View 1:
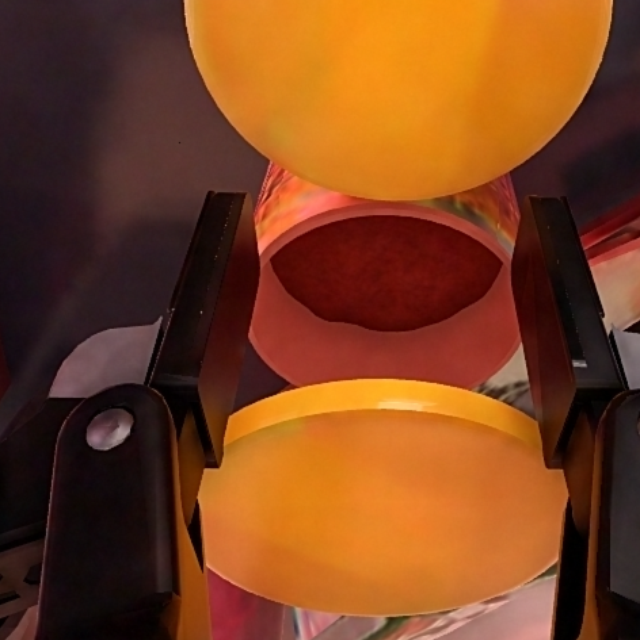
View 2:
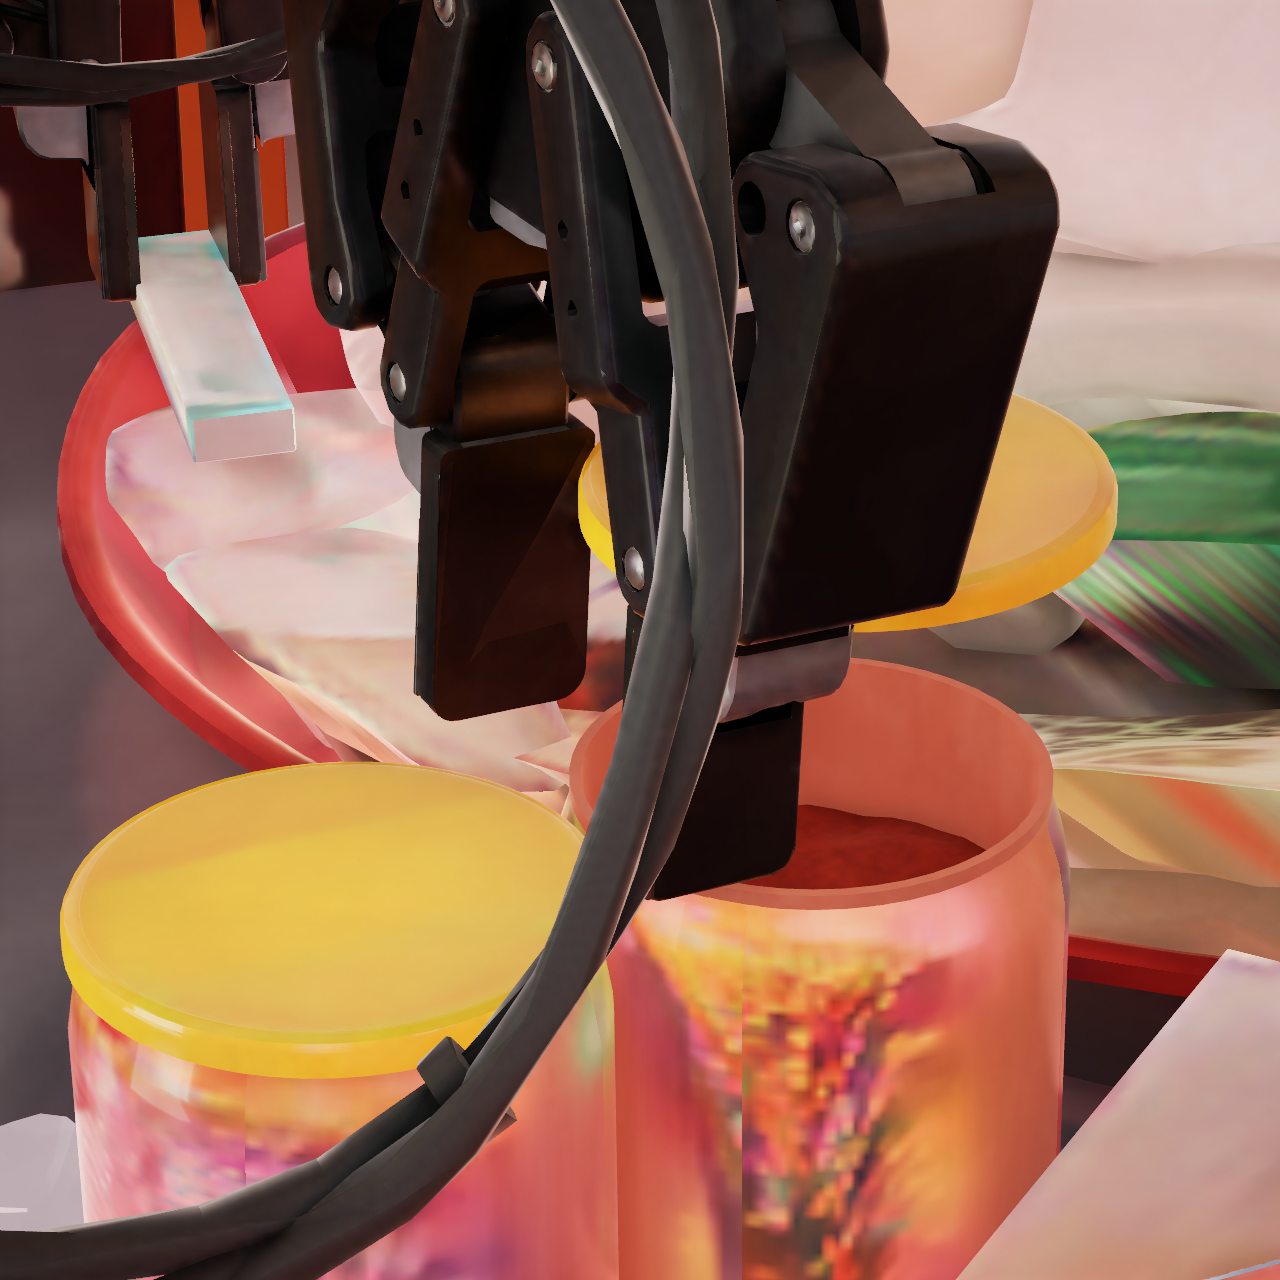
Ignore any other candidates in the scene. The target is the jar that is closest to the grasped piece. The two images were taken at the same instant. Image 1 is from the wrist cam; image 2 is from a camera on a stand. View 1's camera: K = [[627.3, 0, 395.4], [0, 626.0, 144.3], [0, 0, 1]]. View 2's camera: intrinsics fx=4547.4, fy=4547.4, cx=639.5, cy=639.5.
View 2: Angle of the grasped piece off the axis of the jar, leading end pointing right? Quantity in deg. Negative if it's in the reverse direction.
0
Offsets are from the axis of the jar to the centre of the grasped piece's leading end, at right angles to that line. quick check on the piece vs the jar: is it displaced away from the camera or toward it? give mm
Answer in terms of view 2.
away from the camera, 2 mm
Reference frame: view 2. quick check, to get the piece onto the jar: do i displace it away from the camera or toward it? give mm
toward the camera, 2 mm
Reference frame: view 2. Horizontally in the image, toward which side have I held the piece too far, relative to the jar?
The right.
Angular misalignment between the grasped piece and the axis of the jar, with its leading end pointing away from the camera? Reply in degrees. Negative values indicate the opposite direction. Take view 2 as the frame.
-1
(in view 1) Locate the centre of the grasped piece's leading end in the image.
(380, 502)
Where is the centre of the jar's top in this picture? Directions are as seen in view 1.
(385, 320)
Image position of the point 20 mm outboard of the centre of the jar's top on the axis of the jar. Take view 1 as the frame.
(383, 403)
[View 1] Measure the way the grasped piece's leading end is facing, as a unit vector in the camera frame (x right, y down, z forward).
[-0.01, -0.54, 0.84]
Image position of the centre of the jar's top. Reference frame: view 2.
(810, 770)
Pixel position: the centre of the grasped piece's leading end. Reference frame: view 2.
(847, 508)
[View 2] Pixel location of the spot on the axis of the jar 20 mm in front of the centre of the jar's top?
(811, 630)
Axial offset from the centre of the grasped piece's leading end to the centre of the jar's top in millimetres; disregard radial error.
36 mm
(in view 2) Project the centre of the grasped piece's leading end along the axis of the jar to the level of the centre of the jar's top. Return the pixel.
(844, 761)
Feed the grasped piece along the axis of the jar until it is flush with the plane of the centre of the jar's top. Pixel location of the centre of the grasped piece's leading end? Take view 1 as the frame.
(384, 336)
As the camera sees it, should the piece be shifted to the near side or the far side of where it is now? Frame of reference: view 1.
the near side
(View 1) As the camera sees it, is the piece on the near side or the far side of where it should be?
the far side
